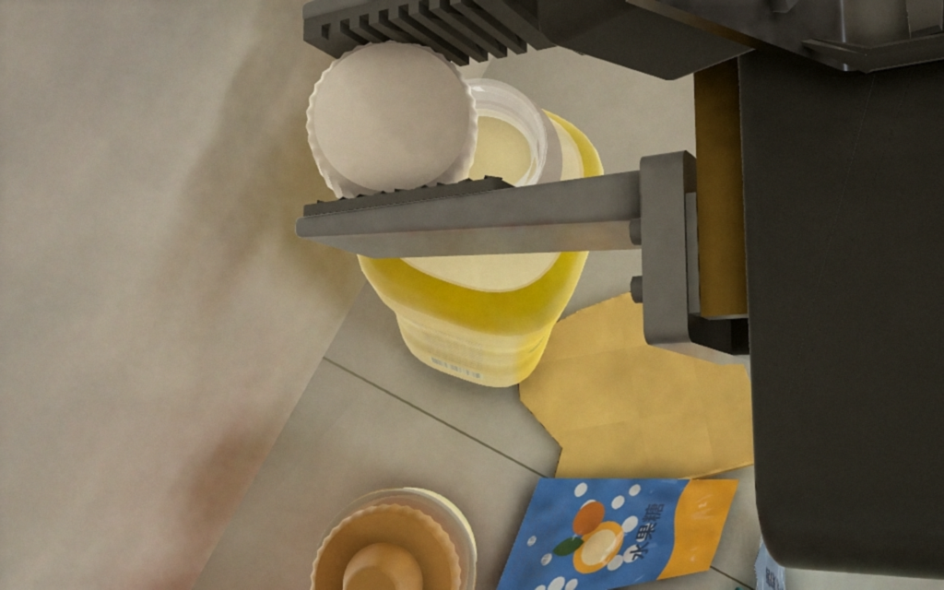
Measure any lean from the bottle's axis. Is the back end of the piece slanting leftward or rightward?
It slants rightward.
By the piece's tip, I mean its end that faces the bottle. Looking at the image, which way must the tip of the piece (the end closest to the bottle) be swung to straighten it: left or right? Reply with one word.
right
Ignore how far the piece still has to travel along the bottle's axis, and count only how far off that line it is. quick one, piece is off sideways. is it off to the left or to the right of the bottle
to the left
